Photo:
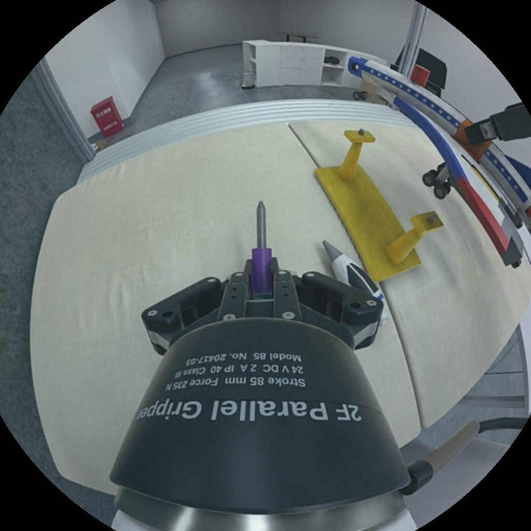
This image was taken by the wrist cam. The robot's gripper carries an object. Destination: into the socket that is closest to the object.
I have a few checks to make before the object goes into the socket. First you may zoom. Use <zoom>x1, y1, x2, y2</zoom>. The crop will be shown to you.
<zoom>200, 210, 300, 310</zoom>
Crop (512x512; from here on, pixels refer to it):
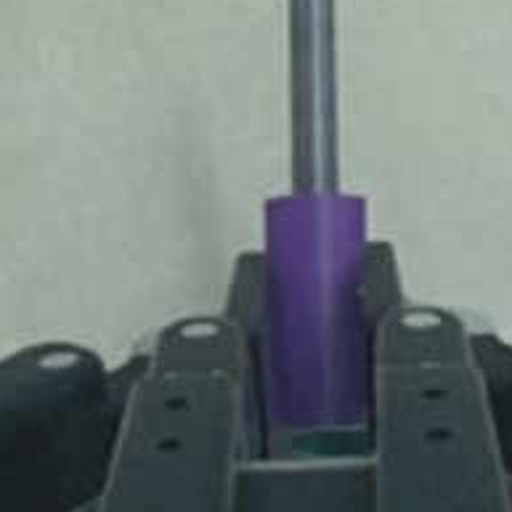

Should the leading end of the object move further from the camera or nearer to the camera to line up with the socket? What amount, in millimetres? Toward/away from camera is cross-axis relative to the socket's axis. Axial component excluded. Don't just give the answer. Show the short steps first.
Leading end at [319, 424], socket at [342, 442]
Gap along the axis ≈ 3.2 mm
Pushed straight in, it lands at [319, 442]
Its miss has a component of 0.2 px further from the camera
Scale that way ≈ 1.52 px/mm
Offset = 0.2 / 1.52 = 0.1 mm
So: 0.1 mm nearer

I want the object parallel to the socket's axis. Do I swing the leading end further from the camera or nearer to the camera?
Further

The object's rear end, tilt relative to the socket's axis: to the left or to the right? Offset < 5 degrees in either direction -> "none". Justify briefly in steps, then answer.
Leading end at [319, 424]
50 mm back along its center line: [314, 130]
If it were straight, that would be at [319, 123]
The difference has a component of 6.3 px to the left
At about 5.99 px/mm, that's 6.3 / 5.99 = 1.1 mm
Its rear end leans asin(1.1 / 50) = 1° that way, so its leading end points to the right
So: none

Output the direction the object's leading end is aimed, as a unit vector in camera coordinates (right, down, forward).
[0.02, 1.00, -0.06]

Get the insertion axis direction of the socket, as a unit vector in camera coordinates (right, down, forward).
[0.00, 0.99, 0.11]

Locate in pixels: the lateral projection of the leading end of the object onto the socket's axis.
[342, 424]

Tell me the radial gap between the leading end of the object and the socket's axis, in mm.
3.8
